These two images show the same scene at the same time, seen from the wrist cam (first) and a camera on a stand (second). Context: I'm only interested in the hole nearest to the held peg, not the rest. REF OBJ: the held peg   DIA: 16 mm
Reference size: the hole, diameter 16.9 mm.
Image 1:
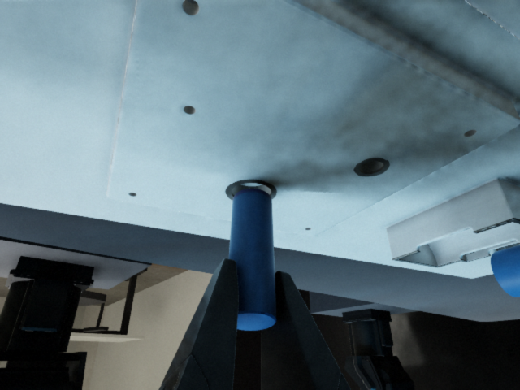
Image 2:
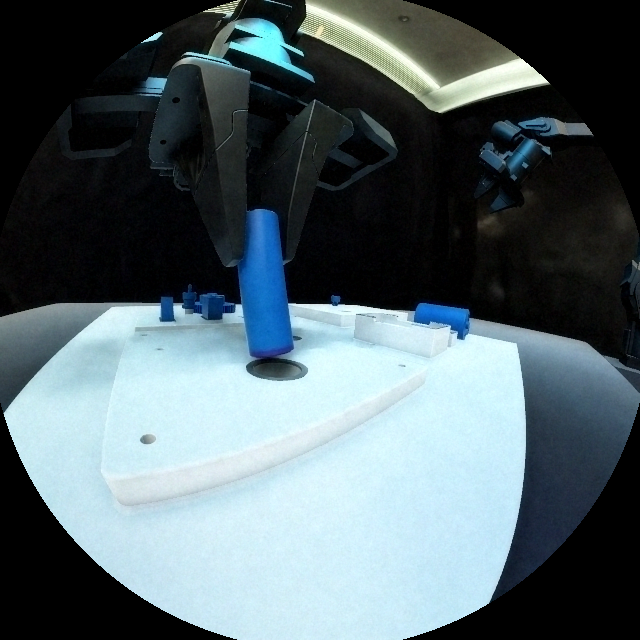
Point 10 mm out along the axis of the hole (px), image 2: [278, 340]
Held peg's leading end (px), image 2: [272, 352]
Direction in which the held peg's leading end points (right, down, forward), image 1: [0.00, -0.75, 0.66]
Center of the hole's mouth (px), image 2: [277, 368]
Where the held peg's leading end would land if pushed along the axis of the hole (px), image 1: [252, 189]
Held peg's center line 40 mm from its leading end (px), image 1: [250, 294]
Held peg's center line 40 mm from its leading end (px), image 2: [258, 240]
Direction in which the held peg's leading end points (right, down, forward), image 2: [0.13, 0.99, 0.05]
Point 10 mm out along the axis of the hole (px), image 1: [251, 214]
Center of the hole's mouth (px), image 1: [251, 192]

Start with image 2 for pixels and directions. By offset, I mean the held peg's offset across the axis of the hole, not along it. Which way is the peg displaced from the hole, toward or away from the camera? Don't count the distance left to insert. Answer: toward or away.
away

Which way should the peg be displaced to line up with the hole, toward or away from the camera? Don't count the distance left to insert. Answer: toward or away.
toward

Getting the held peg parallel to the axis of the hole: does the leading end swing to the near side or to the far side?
Far side

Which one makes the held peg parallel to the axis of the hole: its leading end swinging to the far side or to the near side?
Far side
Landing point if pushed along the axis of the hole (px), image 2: [271, 366]
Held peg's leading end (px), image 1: [252, 200]
